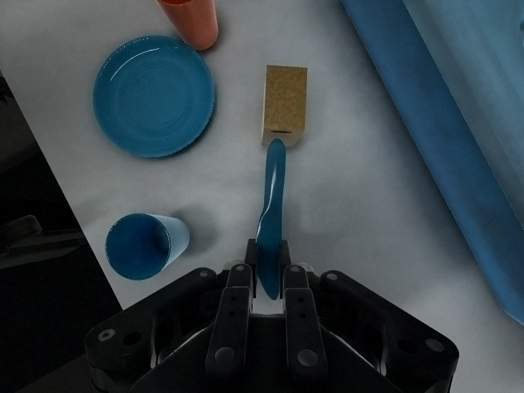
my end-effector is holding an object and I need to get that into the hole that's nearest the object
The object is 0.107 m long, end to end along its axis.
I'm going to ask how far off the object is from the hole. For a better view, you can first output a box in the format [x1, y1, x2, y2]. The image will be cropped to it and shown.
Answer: [220, 90, 320, 190]
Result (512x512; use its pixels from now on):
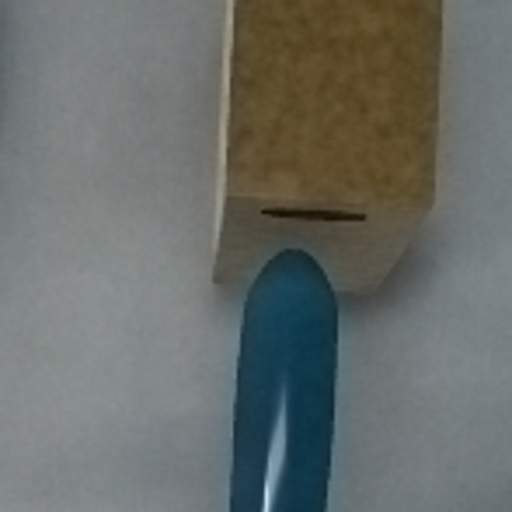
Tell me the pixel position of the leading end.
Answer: (294, 251)
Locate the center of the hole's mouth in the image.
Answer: (314, 214)
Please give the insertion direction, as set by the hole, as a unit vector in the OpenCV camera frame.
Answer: [0.05, -1.00, 0.04]
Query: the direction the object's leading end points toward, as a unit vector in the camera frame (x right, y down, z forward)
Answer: [0.06, -1.00, 0.06]
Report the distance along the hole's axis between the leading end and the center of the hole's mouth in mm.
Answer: 4 mm
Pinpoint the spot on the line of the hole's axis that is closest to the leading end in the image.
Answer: (313, 242)
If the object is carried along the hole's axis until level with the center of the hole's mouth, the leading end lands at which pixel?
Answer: (295, 225)
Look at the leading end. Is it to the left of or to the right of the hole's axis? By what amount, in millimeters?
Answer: Left, 2 mm
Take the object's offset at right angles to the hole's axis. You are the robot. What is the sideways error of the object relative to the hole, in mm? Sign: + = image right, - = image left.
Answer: -2 mm
